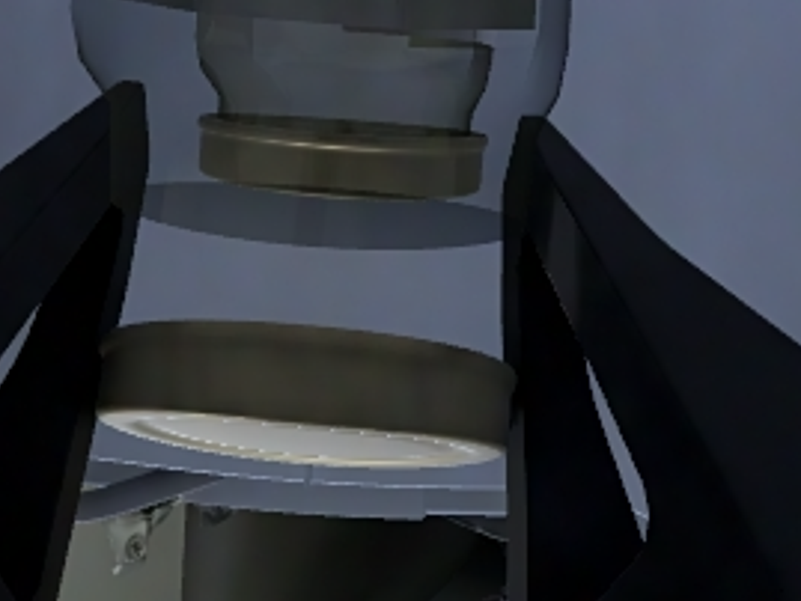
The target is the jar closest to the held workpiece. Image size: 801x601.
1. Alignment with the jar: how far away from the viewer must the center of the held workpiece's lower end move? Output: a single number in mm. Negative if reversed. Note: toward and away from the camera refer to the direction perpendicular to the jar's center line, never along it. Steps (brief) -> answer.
Leading end at (307, 369), jar at (317, 210)
Gap along the axis ≈ 21.2 mm
Pushed straight on, it lands at (321, 193)
Its miss has a component of 17.1 px away from the viewer
Scale that way ≈ 1.23 px/mm
Offset = 17.1 / 1.23 = 13.9 mm
Final answer: -13.9
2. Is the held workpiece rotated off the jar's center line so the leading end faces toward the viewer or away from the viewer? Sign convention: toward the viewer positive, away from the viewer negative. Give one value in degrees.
-28
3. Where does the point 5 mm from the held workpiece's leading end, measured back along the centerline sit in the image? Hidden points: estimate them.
(303, 410)
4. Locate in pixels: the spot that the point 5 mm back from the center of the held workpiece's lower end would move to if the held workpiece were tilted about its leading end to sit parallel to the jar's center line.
(304, 408)
